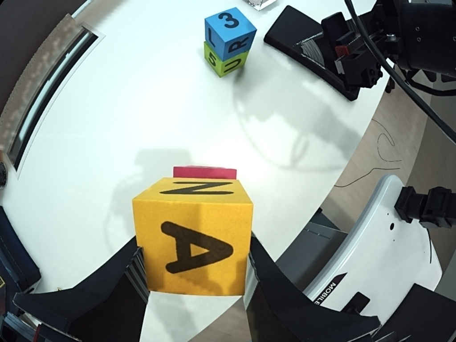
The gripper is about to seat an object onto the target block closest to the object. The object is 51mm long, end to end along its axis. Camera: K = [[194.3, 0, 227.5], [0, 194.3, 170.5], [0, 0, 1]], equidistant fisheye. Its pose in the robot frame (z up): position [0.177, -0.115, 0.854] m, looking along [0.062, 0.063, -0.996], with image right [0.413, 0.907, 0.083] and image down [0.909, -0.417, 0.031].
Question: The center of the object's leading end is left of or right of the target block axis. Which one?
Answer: Left
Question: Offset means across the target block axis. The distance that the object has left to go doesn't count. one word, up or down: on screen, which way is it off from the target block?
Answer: down
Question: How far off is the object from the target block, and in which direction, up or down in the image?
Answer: 6 mm down
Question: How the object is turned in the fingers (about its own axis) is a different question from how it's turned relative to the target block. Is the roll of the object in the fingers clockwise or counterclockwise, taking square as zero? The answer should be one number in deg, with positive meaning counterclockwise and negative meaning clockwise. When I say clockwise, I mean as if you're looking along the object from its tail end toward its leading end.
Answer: 0
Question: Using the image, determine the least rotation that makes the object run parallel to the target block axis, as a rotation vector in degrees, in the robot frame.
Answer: [-4, -5, 0]
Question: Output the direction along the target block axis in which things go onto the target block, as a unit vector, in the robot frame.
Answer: [0.00, 0.00, -1.00]
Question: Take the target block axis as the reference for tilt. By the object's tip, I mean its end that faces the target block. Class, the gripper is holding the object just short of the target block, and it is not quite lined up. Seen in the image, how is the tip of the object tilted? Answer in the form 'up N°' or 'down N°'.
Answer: up 7°
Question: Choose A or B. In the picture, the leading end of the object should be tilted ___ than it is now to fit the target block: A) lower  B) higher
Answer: A
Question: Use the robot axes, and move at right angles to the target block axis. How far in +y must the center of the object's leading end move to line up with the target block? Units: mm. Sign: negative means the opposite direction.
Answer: 4
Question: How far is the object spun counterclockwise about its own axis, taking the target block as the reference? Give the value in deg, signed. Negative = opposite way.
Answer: 1
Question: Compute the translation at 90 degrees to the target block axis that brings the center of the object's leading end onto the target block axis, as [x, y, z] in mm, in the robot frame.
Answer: [-4.4, 3.6, 0.0]
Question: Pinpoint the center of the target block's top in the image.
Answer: (203, 199)
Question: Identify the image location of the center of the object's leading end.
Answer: (200, 214)
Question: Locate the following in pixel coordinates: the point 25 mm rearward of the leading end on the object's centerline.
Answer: (196, 230)
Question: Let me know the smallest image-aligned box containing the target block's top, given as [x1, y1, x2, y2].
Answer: [172, 166, 237, 230]
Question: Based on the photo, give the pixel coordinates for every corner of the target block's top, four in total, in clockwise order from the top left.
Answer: (173, 166), (237, 168), (234, 230), (172, 228)
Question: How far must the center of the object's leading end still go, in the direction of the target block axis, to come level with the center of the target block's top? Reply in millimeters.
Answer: Hard to tell when looking along the axis: roughly 10 to 27 mm. A look from the side would help.
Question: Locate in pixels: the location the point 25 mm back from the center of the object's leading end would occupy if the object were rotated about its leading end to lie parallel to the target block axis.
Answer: (197, 225)
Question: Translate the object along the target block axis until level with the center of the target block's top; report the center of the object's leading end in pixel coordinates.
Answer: (202, 206)
